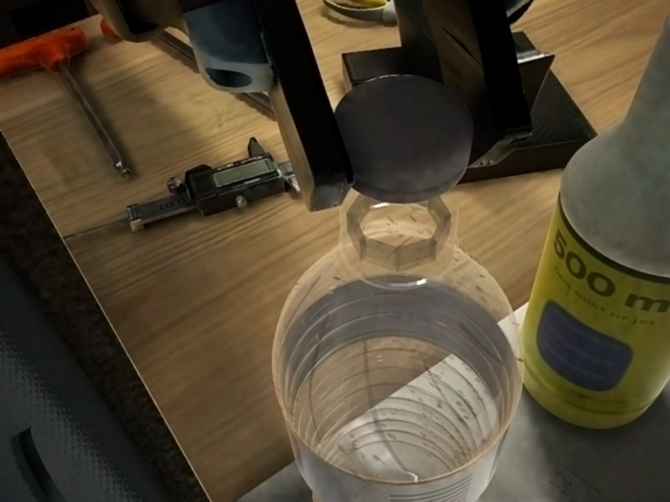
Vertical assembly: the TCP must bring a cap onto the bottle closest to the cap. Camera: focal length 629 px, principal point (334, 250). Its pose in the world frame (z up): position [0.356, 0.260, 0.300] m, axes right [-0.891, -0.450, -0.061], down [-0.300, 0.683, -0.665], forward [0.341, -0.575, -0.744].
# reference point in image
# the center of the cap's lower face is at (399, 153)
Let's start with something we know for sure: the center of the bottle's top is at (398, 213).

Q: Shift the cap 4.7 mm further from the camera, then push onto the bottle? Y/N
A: No. That move goes the wrong way. Tilt the cap's tail end 2 deg to the left and 6 deg further from the camera, pivoting on its bottom. Shift the cap 4.7 mm nearer to the camera. Then push it straight on.

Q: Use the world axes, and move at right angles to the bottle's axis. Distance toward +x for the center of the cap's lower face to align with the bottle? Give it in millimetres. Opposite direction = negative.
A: -1.7

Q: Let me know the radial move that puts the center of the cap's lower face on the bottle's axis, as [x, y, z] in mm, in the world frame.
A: [-1.7, 4.3, 0.0]
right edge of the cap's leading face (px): (468, 155)
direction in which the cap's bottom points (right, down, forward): [0.03, 0.58, 0.81]
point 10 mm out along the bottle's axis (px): (399, 176)
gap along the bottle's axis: 11.9 mm
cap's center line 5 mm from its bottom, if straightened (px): (400, 132)
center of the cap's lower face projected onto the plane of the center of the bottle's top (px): (398, 197)
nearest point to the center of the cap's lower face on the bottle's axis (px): (399, 169)
